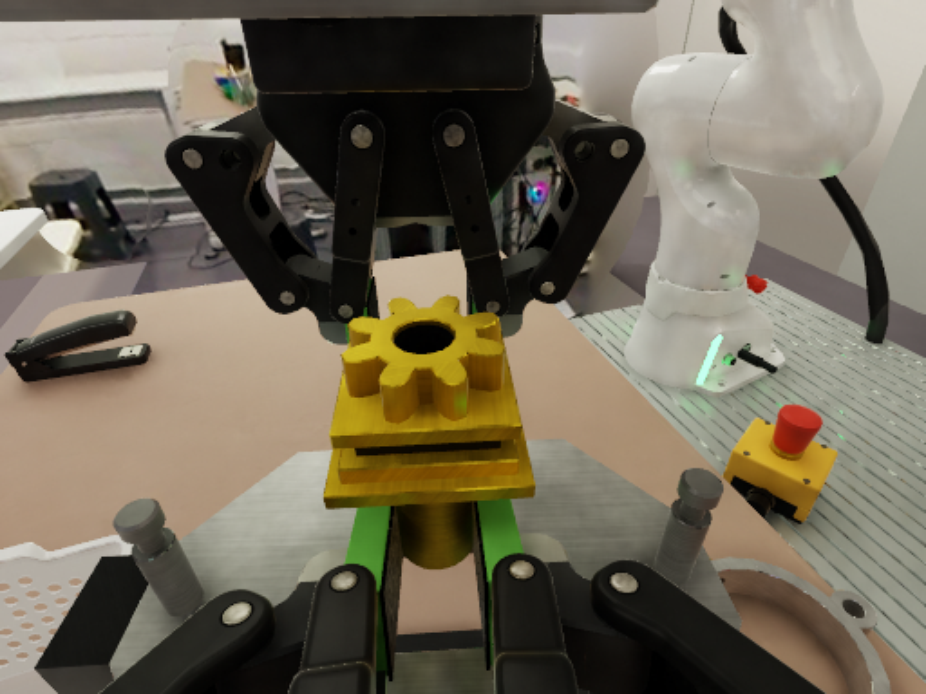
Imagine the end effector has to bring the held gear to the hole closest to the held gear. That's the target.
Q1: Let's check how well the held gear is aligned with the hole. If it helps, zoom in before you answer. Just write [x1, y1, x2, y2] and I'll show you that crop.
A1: [210, 194, 710, 694]
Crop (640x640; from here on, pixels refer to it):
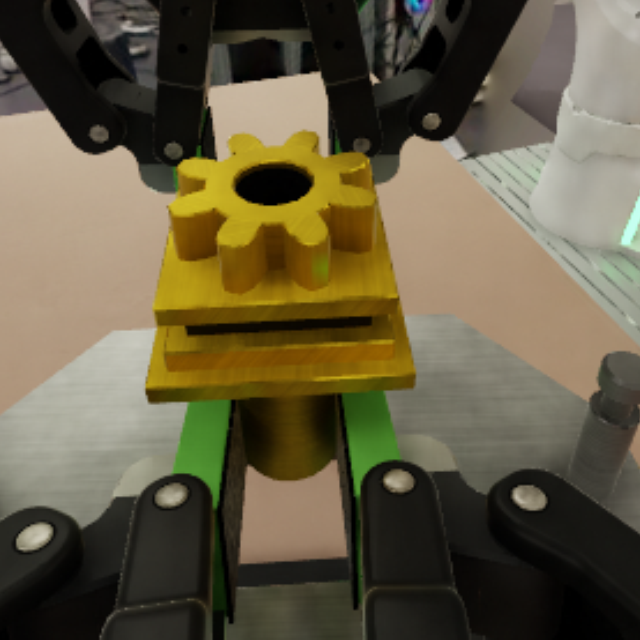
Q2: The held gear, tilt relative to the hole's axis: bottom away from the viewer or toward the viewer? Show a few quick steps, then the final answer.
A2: If it were straight, the held gear would be seen about 37° from end-on
It's seen about 34° from end-on
Its tail end leans 37 - 34 = 3° toward the viewer, so its bottom points away from the viewer
Final answer: away
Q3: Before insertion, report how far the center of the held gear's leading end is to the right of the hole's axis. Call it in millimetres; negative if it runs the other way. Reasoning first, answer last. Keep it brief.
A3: Bottom at (290, 435), hole at (284, 498)
Gap along the axis ≈ 13.3 mm
Pushed straight in, it lands at (293, 471)
Its miss has a component of 11.2 px to the right
Scale that way ≈ 4.41 px/mm
Offset = 11.2 / 4.41 = 2.5 mm
Final answer: 2.5
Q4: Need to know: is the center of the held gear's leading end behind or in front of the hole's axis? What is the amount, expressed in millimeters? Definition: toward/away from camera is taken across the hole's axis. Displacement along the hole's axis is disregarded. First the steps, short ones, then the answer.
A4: Bottom at (290, 435), hole at (284, 498)
Gap along the axis ≈ 13.3 mm
Pushed straight in, it lands at (293, 471)
Its miss has a component of 26.0 px away from the viewer
Scale that way ≈ 4.02 px/mm
Offset = 26.0 / 4.02 = 6.5 mm
Final answer: behind, 6.5 mm
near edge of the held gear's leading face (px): (294, 481)
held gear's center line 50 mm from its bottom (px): (279, 265)
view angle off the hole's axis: 32°
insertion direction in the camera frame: [0.02, 0.84, 0.55]
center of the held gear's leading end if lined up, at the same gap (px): (281, 462)
